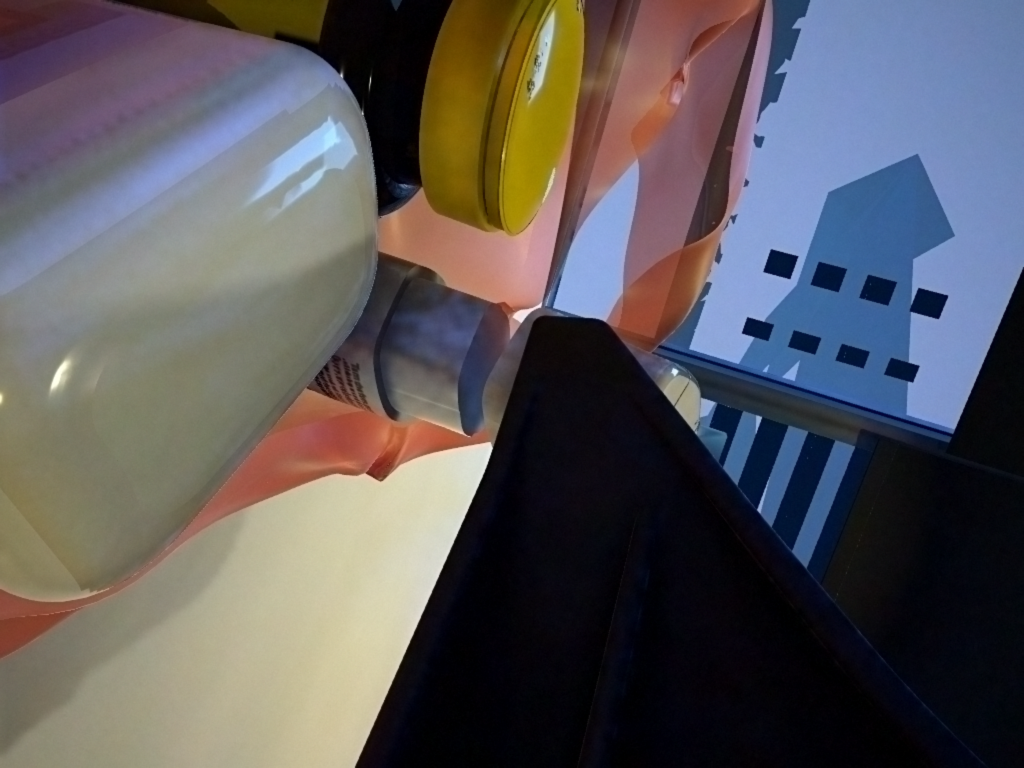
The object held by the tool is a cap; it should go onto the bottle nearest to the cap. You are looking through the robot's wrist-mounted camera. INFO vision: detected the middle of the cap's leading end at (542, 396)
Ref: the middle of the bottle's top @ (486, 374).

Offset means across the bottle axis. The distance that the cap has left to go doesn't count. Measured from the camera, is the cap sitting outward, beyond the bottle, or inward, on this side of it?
Inward
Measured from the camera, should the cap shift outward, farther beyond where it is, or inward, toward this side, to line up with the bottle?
Outward
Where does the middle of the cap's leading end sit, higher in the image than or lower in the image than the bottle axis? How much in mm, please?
Lower, 1 mm
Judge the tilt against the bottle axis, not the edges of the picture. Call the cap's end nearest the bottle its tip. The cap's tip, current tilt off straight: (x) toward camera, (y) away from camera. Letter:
y
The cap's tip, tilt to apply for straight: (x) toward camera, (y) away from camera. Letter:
x
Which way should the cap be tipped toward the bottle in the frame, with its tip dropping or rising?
dropping
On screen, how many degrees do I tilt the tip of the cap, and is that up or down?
6°, down
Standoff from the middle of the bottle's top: 13 mm
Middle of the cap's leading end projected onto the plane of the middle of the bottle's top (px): (483, 376)
